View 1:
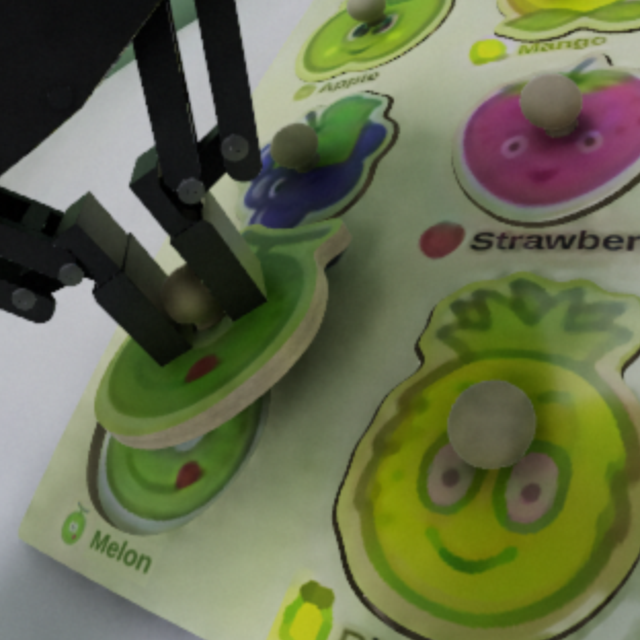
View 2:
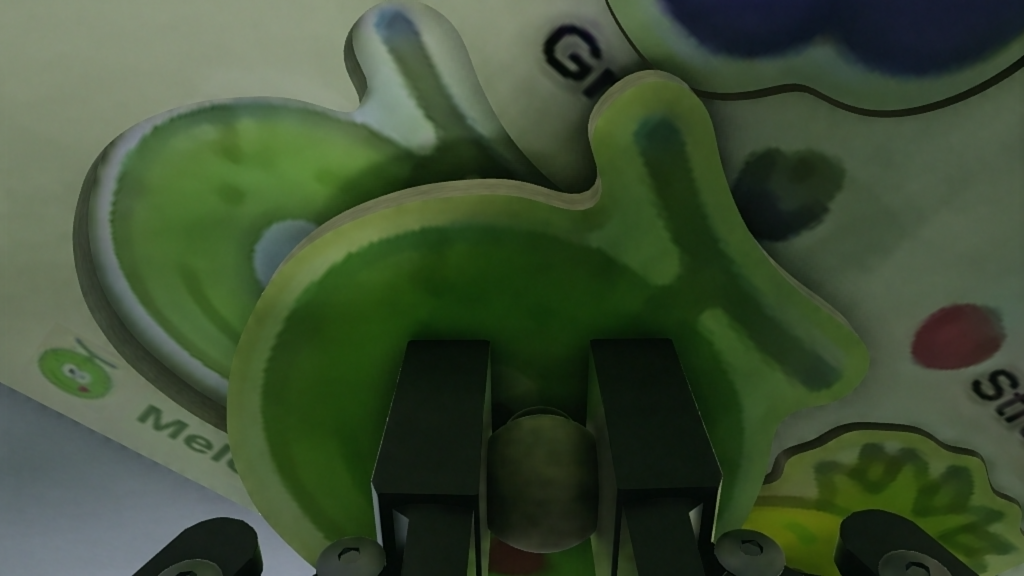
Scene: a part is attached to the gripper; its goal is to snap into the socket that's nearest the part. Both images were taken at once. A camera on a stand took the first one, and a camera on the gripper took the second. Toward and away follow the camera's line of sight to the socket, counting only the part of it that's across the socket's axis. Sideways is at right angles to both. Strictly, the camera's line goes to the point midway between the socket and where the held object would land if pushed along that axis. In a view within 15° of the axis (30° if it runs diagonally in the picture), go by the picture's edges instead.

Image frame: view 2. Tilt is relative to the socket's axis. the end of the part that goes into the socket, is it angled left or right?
left

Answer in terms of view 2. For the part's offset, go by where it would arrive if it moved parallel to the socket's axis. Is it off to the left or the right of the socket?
right

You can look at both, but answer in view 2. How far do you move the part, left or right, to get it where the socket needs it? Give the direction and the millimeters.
21.4 mm left

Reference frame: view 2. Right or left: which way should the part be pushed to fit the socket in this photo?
It should be pushed to the left.

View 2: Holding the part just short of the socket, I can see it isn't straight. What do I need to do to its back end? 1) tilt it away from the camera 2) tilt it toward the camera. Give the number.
1

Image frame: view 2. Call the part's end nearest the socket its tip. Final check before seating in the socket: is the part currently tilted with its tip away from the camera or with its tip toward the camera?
It is tilted with its tip 12.8° away from the camera.

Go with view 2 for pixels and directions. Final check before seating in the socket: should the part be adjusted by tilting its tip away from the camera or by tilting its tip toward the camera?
It should be adjusted by tilting its tip 12.8° toward the camera.
